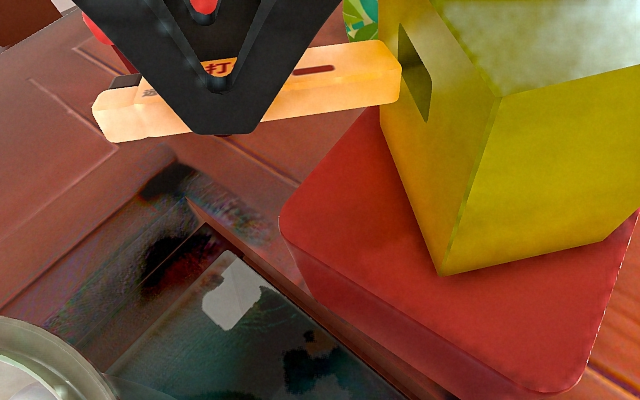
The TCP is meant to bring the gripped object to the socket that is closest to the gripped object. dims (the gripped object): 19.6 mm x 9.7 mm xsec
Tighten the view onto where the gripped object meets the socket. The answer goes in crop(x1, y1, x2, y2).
crop(280, 0, 480, 200)
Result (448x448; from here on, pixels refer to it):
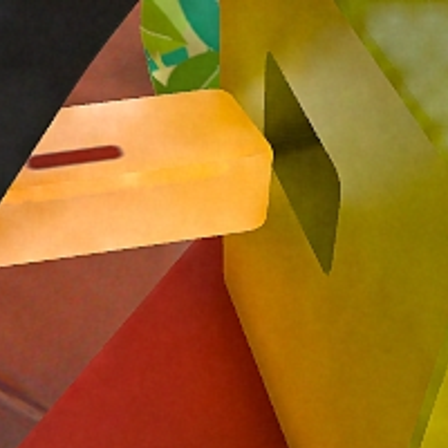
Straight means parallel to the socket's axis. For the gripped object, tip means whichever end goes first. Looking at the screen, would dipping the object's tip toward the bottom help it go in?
No
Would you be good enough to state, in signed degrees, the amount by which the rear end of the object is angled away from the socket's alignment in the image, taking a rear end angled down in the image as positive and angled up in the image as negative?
-5°
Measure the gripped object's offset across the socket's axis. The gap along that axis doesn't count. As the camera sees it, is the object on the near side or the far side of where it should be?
the far side
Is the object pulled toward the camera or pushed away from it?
pushed
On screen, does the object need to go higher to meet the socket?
No
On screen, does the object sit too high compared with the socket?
Yes
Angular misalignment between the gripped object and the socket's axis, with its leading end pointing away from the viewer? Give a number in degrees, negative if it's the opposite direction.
+5
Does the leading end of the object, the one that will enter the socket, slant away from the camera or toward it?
away
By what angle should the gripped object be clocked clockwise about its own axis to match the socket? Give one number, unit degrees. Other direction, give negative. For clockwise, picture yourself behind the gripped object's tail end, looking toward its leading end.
+11
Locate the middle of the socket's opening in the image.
(297, 162)
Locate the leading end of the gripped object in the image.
(249, 154)
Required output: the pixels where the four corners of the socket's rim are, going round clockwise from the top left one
(266, 43), (343, 180), (329, 284), (262, 147)
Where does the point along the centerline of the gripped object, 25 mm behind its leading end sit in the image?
(39, 183)
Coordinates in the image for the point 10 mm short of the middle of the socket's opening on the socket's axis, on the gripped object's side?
(199, 185)
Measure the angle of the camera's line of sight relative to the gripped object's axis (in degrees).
72 deg
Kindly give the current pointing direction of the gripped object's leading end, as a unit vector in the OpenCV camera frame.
[0.98, -0.16, 0.08]
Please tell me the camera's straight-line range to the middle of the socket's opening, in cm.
8.9 cm
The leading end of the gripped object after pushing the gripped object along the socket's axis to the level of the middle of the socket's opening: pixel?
(258, 152)
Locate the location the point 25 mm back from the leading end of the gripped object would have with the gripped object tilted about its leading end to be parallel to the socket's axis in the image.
(42, 204)
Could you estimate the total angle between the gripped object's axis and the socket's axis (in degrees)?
7 deg
